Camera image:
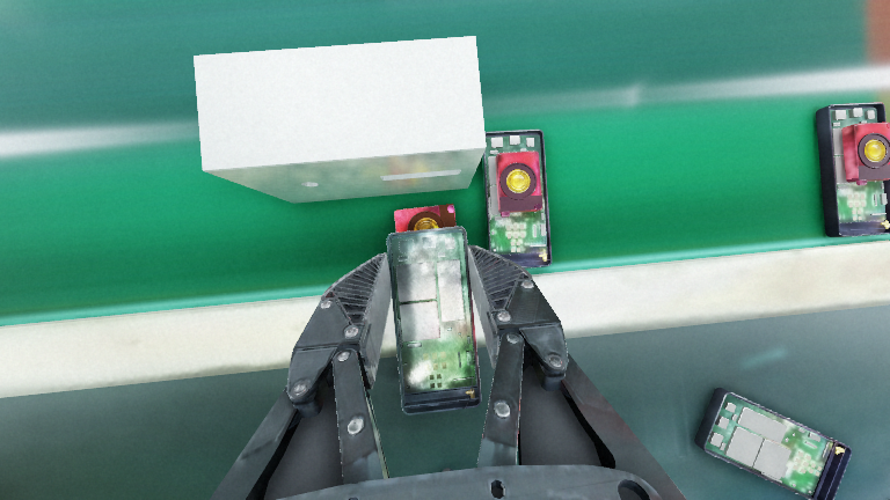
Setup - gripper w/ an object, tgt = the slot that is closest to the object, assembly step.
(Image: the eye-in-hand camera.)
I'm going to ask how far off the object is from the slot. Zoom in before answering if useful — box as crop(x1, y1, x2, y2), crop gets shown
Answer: crop(290, 110, 640, 460)
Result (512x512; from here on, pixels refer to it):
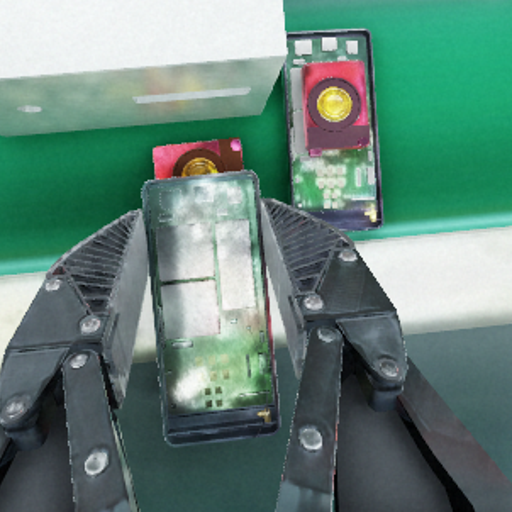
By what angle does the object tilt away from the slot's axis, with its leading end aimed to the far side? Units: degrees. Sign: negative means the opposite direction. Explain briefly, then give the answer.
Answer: If it were straight, the object would be seen about 84° from end-on
It's seen about 85° from end-on
Its rear end leans 85 - 84 = 1° to the far side, so its leading end points to the near side
Final answer: -1
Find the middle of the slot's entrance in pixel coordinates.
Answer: (192, 95)
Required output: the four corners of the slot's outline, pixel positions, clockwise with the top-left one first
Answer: (131, 97), (250, 87), (248, 94), (136, 103)
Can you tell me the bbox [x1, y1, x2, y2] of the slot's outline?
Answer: [131, 87, 250, 103]
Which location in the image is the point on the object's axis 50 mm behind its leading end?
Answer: (211, 290)
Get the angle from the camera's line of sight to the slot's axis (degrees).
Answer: 73 degrees
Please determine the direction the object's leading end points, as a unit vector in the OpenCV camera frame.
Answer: [-0.10, -0.99, 0.00]
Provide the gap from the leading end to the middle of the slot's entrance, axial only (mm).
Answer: 36.0 mm
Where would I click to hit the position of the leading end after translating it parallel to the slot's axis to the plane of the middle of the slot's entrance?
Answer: (192, 92)
